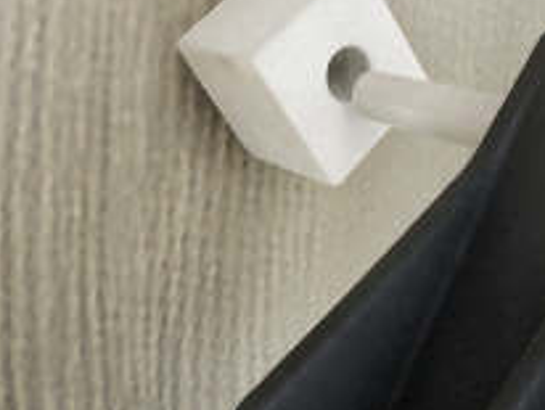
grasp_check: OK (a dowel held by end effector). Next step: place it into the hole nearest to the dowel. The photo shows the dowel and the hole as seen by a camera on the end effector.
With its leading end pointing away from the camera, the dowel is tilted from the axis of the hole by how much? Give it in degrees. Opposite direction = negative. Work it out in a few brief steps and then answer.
If it were straight, the dowel would be seen about 41° from end-on
It's seen about 41° from end-on
Its tail end leans 41 - 41 = 0°
Answer: 0
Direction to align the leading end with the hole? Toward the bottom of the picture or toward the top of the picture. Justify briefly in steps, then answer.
Leading end at (370, 94), hole at (350, 74)
Gap along the axis ≈ 2.2 mm
Pushed straight in, it lands at (362, 92)
Its miss has a component of 15.0 px toward the bottom of the picture
Scale that way ≈ 5.61 px/mm
Offset = 15.0 / 5.61 = 2.7 mm
Answer: up
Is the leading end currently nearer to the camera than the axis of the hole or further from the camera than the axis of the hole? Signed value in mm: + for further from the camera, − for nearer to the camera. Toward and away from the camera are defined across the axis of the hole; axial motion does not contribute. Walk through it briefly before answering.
Leading end at (370, 94), hole at (350, 74)
Gap along the axis ≈ 2.2 mm
Pushed straight in, it lands at (362, 92)
Its miss has a component of 14.8 px further from the camera
Scale that way ≈ 4.3 px/mm
Offset = 14.8 / 4.3 = 3.4 mm
Answer: 3.4
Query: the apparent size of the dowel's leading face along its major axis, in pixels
50 px
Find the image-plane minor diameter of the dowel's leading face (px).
38 px
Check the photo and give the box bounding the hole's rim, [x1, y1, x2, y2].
[327, 45, 373, 103]
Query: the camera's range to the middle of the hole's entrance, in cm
14.8 cm
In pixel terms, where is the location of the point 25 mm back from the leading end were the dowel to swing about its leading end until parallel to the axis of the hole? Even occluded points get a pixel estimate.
(474, 117)
